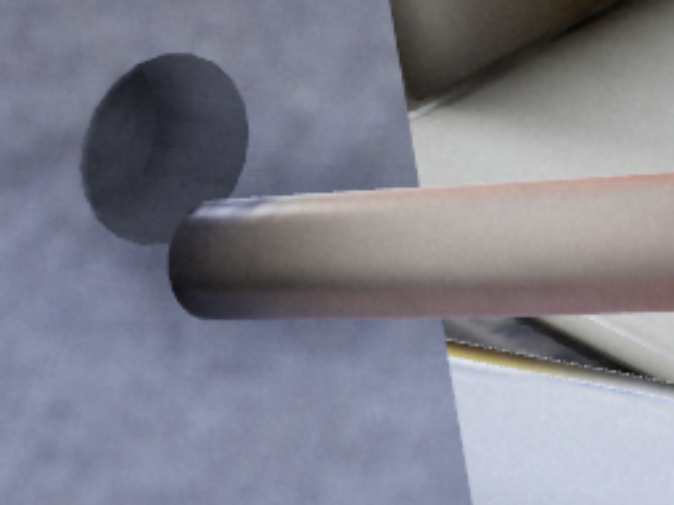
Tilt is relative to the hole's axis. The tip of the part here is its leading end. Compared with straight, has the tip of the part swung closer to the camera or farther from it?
closer
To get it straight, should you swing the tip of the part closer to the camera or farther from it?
farther
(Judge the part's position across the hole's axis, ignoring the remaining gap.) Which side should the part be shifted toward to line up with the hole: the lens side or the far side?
the lens side
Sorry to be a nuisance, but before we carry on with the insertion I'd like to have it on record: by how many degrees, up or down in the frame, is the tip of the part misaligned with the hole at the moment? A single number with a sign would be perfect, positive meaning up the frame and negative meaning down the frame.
-10°
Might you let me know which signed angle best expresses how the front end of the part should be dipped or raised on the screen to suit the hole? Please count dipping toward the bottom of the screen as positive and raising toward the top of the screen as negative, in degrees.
-10°
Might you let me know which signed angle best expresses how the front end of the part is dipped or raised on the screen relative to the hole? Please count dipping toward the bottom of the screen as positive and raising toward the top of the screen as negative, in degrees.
+10°
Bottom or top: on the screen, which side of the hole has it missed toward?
bottom
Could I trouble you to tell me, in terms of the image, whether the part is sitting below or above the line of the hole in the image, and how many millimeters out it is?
Below, 7 mm
